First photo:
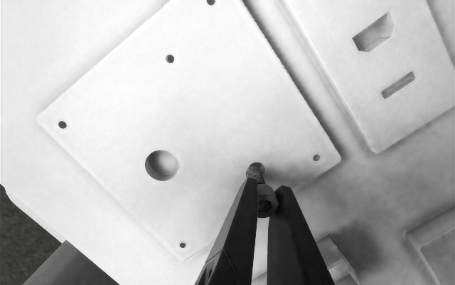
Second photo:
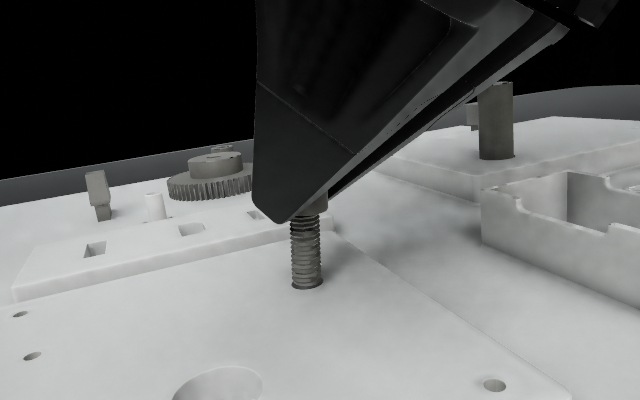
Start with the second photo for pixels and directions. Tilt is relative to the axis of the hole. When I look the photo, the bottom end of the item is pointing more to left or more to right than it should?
left
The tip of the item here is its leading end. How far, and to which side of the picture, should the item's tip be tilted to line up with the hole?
5° to the right
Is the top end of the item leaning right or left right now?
Right
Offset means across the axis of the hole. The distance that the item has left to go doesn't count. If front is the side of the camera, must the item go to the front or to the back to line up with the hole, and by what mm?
To the back, 2.0 mm.
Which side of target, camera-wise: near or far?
Near.
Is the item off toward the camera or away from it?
toward
